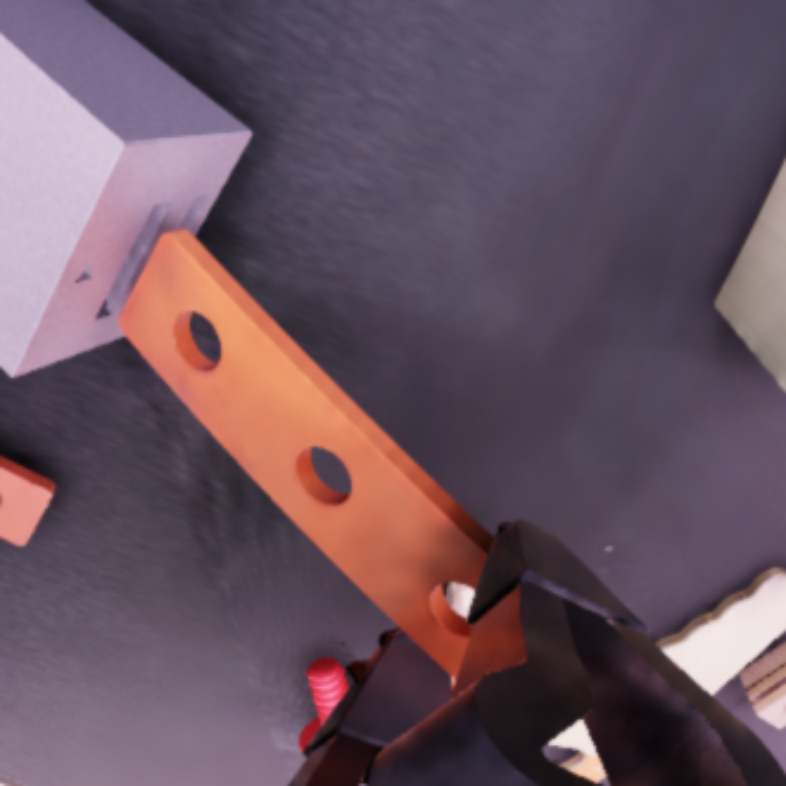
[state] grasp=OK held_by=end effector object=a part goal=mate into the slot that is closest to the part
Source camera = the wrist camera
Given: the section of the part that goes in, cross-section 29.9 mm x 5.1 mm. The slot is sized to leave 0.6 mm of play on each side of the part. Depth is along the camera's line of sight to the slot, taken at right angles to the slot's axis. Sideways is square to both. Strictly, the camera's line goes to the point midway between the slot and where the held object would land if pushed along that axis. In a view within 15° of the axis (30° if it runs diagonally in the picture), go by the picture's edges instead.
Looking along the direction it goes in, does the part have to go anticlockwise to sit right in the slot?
No

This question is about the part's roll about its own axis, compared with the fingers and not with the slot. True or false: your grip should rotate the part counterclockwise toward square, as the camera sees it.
False

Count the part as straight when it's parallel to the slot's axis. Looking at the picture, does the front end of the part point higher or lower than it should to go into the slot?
higher

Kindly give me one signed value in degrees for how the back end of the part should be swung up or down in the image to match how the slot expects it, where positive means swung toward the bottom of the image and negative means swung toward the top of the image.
-6°

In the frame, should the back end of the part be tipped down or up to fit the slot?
up
